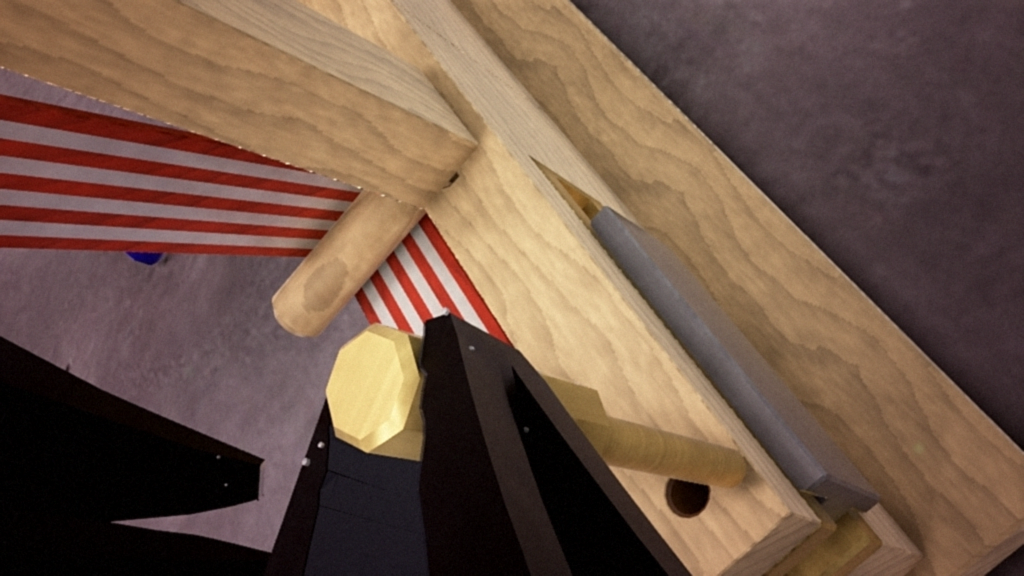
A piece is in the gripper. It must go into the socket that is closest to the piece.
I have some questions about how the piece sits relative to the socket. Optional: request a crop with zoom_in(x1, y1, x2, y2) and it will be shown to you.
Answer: zoom_in(640, 336, 880, 576)
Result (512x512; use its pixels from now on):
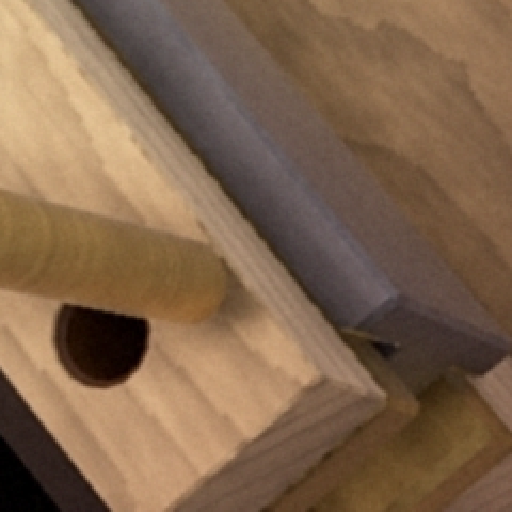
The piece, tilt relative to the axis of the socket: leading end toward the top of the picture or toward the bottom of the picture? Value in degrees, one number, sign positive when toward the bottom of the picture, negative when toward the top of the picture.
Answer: -3
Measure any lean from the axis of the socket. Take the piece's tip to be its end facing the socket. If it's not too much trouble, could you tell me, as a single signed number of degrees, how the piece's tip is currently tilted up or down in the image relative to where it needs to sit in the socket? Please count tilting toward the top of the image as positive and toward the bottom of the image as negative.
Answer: +3°
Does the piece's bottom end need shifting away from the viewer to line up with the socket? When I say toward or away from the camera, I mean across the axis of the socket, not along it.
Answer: Yes
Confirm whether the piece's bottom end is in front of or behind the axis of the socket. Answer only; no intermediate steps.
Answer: In front
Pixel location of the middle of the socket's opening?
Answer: (100, 333)
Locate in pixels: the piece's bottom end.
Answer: (195, 284)
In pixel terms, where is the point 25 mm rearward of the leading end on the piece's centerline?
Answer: (10, 241)
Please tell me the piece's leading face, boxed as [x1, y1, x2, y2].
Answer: [156, 241, 235, 327]
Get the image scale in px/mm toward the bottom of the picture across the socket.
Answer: 14.0
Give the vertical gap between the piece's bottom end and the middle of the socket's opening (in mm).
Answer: 1.7 mm
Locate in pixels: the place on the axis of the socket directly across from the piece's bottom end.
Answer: (89, 330)
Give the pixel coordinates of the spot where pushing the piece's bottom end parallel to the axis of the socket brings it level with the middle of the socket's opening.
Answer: (206, 288)
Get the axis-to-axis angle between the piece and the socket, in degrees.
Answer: 3°
